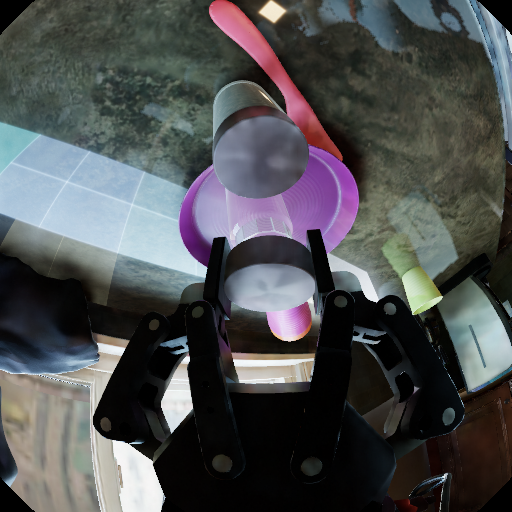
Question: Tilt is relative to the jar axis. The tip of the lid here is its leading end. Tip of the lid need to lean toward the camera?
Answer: Yes
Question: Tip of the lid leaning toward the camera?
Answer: No
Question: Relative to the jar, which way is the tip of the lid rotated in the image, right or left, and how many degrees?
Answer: Right, 8 degrees
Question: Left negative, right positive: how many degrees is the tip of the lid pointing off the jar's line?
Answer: 8°
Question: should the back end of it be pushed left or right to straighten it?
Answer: right
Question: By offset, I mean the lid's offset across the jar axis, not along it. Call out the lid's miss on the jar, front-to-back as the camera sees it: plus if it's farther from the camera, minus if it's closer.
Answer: -20 mm
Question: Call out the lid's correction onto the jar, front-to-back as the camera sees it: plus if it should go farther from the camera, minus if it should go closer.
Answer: +20 mm
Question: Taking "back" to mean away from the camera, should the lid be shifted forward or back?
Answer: back
